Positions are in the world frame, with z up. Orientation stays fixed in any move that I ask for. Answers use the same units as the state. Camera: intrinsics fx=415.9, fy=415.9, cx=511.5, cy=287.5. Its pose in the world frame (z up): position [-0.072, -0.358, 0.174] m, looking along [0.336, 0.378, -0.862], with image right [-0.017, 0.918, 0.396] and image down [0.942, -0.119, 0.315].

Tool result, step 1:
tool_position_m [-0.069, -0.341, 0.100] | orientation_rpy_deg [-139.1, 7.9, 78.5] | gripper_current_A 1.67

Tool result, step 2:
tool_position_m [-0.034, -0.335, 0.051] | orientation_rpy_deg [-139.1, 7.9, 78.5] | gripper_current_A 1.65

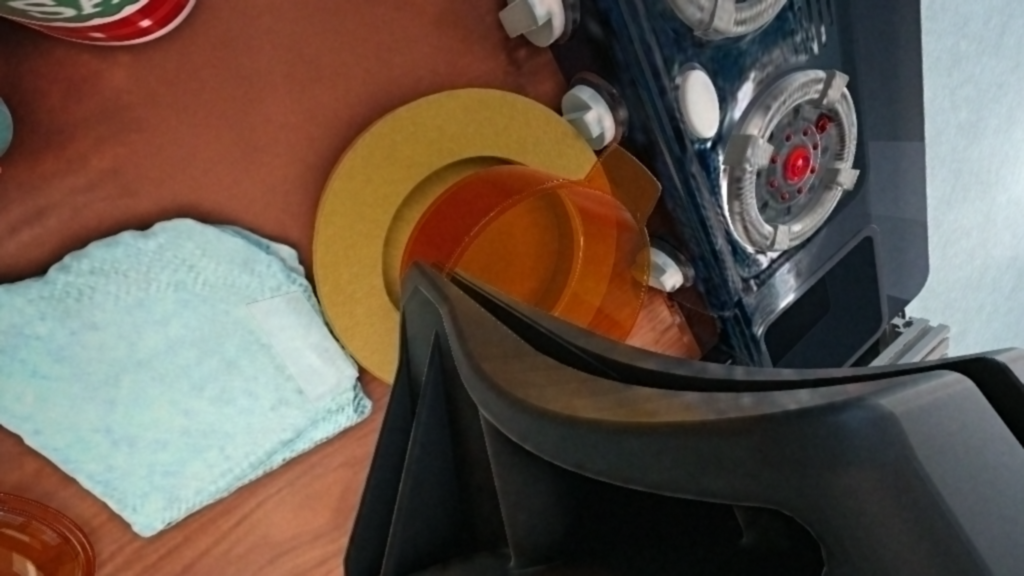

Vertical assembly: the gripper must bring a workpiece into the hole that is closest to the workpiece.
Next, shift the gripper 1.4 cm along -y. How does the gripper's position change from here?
[0.000, -0.014, 0.000]
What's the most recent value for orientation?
[-139.1, 7.9, 78.5]
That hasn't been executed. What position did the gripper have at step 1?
[-0.069, -0.341, 0.100]
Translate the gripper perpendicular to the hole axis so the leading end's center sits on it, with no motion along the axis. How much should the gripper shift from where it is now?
[0.001, 0.000, 0.000]
